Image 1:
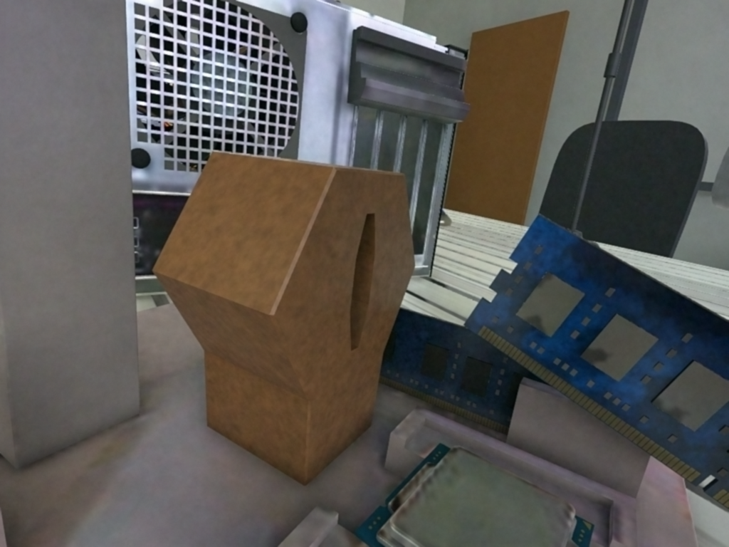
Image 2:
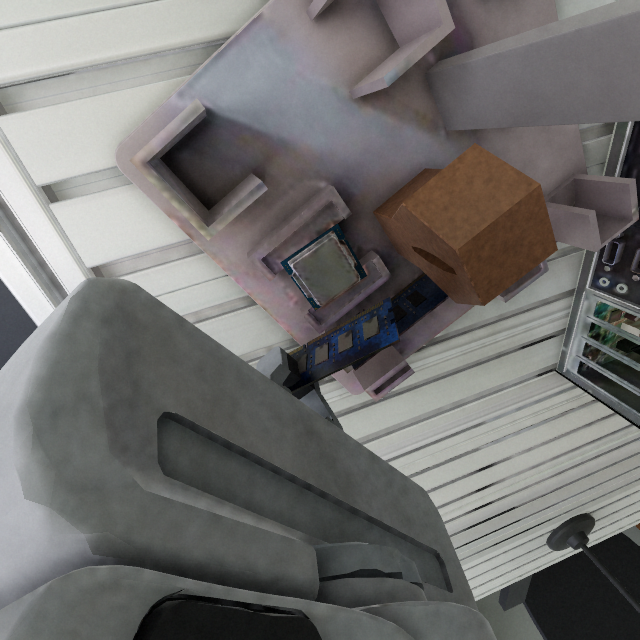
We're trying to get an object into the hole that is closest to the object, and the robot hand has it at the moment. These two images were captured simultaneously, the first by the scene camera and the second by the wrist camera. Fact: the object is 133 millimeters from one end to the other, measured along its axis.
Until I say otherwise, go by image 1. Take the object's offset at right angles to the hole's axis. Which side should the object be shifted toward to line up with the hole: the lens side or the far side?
the lens side
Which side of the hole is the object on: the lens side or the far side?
the far side
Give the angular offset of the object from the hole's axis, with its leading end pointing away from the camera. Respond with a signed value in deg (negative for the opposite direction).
-10
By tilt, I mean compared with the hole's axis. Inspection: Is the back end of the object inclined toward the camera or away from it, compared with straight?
The back end is inclined 10° away from the camera.
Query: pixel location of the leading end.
[498, 272]
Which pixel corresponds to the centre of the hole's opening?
[362, 284]
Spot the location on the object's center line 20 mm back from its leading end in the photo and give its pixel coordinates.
[583, 325]
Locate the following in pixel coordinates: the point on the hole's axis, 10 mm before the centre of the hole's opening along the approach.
[397, 294]
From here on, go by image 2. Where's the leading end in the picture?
[394, 317]
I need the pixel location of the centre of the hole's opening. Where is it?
[432, 259]
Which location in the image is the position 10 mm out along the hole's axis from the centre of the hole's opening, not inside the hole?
[414, 272]
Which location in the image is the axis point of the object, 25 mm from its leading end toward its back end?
[350, 340]
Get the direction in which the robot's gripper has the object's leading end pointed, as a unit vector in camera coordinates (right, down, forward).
[0.78, -0.45, -0.43]
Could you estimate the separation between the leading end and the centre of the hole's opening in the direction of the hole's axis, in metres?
0.031
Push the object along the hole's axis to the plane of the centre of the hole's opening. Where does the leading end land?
[448, 275]
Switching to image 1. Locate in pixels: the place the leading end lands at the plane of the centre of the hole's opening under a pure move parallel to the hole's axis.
[378, 245]
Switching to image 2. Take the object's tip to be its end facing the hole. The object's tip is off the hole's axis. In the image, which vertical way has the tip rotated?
Down
